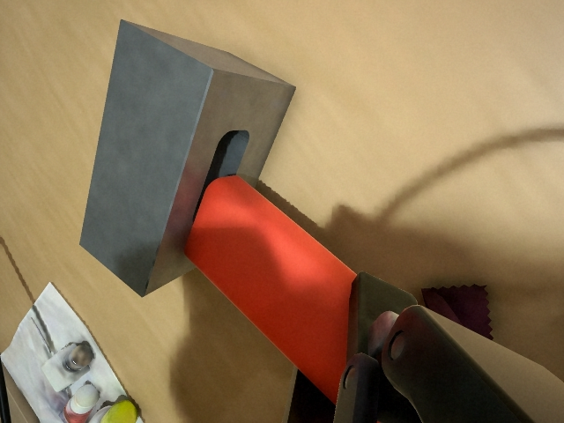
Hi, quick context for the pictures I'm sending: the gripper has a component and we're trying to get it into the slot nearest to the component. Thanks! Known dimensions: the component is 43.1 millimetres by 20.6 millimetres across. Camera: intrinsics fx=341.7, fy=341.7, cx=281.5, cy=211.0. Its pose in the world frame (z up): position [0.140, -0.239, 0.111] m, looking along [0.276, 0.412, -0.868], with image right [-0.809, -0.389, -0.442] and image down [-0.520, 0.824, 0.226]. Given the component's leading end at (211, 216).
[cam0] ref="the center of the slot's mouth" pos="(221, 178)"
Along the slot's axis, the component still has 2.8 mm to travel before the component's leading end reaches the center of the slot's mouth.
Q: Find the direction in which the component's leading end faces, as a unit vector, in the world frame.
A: [0.99, -0.05, -0.14]
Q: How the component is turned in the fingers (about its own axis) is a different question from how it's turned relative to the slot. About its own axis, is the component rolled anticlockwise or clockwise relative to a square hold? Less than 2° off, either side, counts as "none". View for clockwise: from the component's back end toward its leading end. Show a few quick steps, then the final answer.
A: Across its leading end, its midline runs from (197, 252) to (227, 175)
Square in the fingers, that would run from (197, 252) to (228, 175)
So it's rolled about 1° anticlockwise
Answer: none
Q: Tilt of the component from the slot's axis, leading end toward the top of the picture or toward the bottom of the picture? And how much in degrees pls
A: Up, 6°
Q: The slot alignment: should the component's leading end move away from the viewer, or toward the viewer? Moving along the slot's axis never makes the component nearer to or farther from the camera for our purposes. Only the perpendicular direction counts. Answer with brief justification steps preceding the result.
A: Leading end at (211, 216), slot at (221, 178)
Gap along the axis ≈ 2.8 mm
Pushed straight in, it lands at (206, 213)
Its miss has a component of 8.1 px away from the viewer
Scale that way ≈ 1.05 px/mm
Offset = 8.1 / 1.05 = 7.7 mm
Answer: Toward
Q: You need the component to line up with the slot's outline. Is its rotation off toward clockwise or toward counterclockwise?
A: It's off toward counterclockwise.
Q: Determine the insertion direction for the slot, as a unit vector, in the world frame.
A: [1.00, 0.00, 0.00]
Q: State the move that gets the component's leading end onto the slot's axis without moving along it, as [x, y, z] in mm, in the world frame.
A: [0.0, -17.7, -1.2]
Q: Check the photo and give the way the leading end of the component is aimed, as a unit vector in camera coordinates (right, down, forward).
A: [-0.72, -0.58, 0.38]
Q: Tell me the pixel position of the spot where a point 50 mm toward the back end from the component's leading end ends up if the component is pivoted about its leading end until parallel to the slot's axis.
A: (304, 281)
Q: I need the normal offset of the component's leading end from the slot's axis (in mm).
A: 17.8 mm
